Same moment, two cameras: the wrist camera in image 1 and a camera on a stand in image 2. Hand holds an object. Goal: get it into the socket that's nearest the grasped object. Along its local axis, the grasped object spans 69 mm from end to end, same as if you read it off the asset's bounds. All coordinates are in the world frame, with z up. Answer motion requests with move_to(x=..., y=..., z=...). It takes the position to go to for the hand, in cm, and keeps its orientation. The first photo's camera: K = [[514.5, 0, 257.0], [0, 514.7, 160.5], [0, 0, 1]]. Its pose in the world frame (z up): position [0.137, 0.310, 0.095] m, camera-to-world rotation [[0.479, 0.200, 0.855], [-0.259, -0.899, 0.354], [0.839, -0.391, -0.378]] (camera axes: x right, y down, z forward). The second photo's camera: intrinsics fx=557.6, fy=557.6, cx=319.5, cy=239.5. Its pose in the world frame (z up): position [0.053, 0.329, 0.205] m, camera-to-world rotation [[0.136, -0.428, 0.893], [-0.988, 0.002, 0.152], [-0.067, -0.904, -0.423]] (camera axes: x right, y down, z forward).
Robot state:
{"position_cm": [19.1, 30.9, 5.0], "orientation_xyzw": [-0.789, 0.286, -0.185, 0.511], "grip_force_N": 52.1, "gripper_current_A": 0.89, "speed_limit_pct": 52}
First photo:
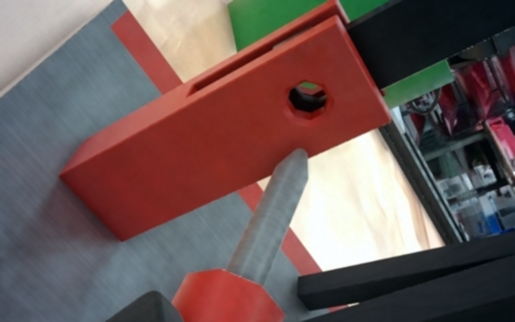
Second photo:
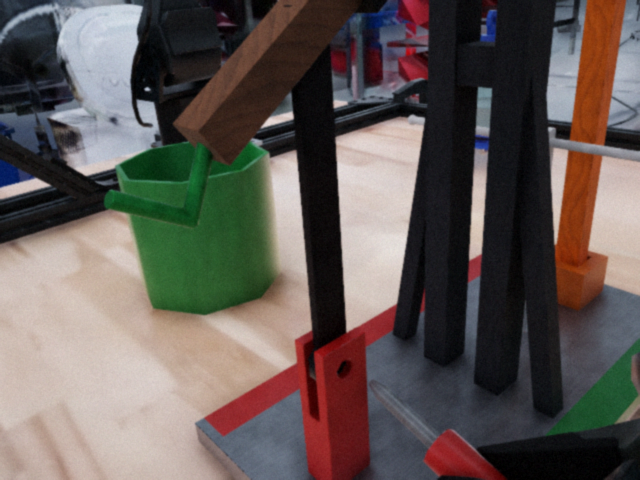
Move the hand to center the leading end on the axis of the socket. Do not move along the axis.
move_to(x=18.8, y=31.2, z=5.3)
